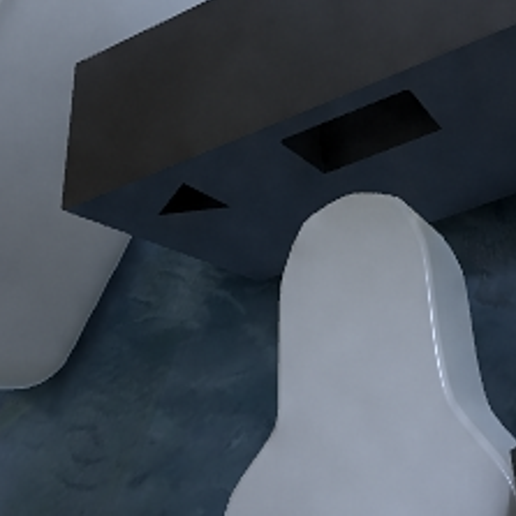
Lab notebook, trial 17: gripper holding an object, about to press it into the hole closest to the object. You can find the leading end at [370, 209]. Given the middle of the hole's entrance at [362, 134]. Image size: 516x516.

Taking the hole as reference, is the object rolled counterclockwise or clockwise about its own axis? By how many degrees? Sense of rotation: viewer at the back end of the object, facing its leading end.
counterclockwise, 1°
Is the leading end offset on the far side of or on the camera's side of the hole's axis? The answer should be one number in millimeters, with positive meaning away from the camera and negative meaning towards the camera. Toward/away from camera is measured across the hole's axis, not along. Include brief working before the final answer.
Leading end at [370, 209], hole at [362, 134]
Gap along the axis ≈ 21.8 mm
Pushed straight in, it lands at [354, 116]
Its miss has a component of 19.7 px towards the camera
Scale that way ≈ 2.46 px/mm
Offset = 19.7 / 2.46 = 8.0 mm
Answer: -8.0
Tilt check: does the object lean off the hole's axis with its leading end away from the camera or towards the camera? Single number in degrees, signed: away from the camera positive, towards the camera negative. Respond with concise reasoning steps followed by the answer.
If it were straight, the object would be seen about 66° from end-on
It's seen about 65° from end-on
Its back end leans 66 - 65 = 1° towards the camera, so its leading end points away from the camera
Answer: 1
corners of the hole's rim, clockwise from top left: [278, 141], [408, 88], [442, 129], [324, 174]
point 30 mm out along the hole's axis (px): [385, 262]
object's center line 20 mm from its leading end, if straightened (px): [387, 310]
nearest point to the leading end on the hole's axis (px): [378, 224]
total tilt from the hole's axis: 6°
